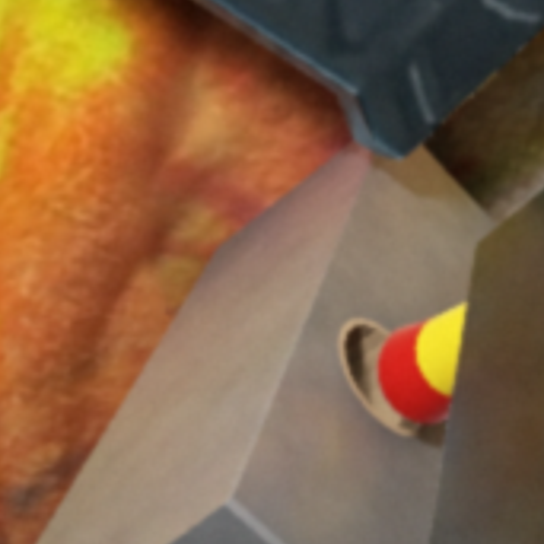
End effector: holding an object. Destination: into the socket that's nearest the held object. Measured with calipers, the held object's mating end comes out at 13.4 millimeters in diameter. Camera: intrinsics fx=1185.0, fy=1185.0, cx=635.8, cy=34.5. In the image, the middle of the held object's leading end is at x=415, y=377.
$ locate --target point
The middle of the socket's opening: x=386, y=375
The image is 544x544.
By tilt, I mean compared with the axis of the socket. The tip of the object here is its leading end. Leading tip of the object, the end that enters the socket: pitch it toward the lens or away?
Toward the lens

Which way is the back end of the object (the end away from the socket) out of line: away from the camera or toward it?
Toward it

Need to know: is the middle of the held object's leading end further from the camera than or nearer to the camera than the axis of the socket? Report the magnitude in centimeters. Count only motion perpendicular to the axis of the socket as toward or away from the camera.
nearer, 0.24 cm

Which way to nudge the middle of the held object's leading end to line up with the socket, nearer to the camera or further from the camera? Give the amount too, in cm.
further, 0.24 cm

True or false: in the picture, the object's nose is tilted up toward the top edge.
True

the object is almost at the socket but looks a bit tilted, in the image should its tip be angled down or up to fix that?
its tip should be angled down.

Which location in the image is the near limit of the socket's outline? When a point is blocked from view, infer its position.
x=361, y=393

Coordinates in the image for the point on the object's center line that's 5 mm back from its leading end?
x=435, y=365

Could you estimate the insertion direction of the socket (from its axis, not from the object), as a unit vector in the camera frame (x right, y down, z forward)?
[-0.78, 0.60, 0.16]

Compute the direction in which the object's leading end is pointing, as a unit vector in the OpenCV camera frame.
[-0.64, 0.49, 0.59]

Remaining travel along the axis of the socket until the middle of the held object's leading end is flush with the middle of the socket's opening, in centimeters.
0.45 cm

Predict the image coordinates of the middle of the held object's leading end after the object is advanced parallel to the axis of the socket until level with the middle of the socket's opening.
x=389, y=396
